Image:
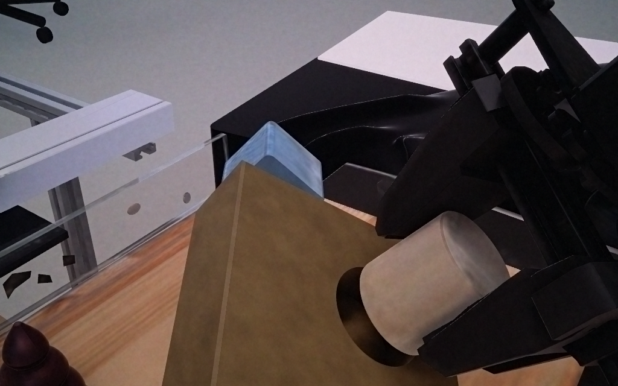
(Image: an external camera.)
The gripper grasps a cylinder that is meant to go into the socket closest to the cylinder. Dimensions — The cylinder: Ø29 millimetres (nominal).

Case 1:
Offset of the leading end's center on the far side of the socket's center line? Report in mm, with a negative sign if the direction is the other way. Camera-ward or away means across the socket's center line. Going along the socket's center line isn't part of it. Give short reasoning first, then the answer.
Leading end at [394, 308], socket at [379, 314]
Gap along the axis ≈ 4.3 mm
Pushed straight in, it lands at [384, 314]
Its miss has a component of 4.6 px to the far side
Scale that way ≈ 2.2 px/mm
Offset = 4.6 / 2.2 = 2.1 mm
So: 2.1
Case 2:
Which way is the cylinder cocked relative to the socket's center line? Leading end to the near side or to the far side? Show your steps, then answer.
Leading end at [394, 308]
20 mm back along its center line: [449, 274]
If it were straight, that would be at [444, 275]
The difference has a component of 4.7 px to the far side
At about 2.02 px/mm, that's 4.7 / 2.02 = 2.3 mm
Its tail end leans asin(2.3 / 20) = 7° that way, so its leading end points to the near side
So: Near side
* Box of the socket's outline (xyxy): [336, 267, 419, 366]
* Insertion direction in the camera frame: [-0.58, 0.55, 0.61]
